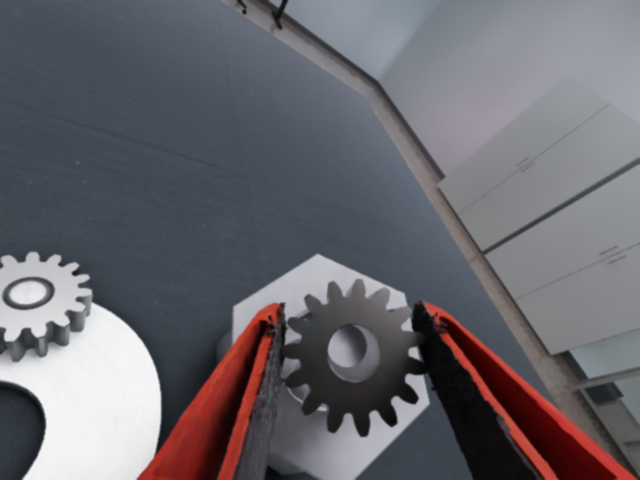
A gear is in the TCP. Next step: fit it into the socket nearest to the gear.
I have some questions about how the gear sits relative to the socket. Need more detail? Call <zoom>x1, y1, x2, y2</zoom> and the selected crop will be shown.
<zoom>230, 250, 460, 480</zoom>
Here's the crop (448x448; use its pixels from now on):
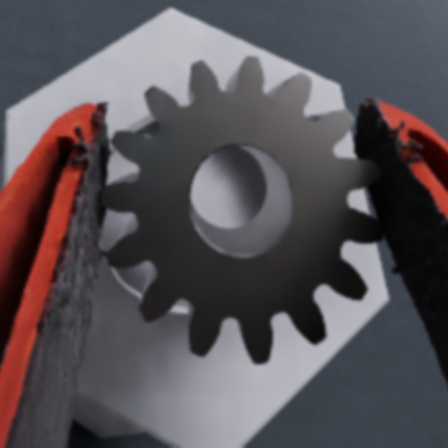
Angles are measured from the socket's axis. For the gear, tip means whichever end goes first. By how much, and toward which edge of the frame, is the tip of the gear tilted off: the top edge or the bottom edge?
8.9° toward the top edge
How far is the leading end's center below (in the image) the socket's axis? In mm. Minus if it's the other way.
-1.6
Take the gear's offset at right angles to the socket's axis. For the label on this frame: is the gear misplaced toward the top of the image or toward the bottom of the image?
Top
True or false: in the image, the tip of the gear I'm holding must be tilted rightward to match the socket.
False
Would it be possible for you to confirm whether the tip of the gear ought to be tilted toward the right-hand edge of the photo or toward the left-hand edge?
It ought to be tilted toward the left-hand edge.
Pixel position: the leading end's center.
(227, 185)
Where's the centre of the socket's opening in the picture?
(190, 201)
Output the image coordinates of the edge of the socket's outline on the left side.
(92, 201)
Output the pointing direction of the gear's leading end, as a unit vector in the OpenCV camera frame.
[0.01, 0.28, 0.96]
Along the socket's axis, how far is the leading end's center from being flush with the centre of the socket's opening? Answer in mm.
Unclear from nearly end-on: roughly 14 to 29 mm. A look from the side would help.
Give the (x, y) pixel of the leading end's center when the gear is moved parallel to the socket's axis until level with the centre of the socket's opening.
(207, 194)
